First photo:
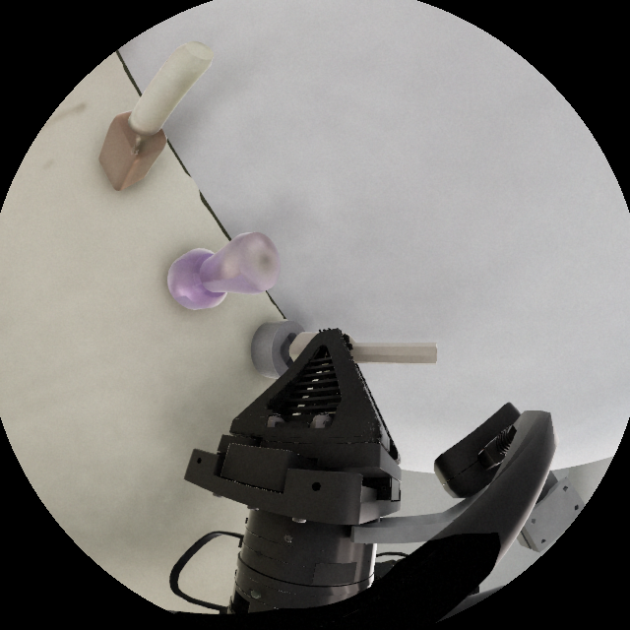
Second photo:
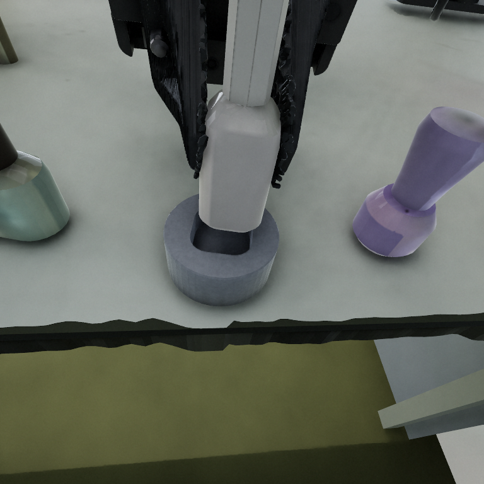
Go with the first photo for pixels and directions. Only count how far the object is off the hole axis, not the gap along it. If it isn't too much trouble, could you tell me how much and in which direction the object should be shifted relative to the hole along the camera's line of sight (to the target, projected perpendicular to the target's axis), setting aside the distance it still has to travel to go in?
3 mm away from the camera
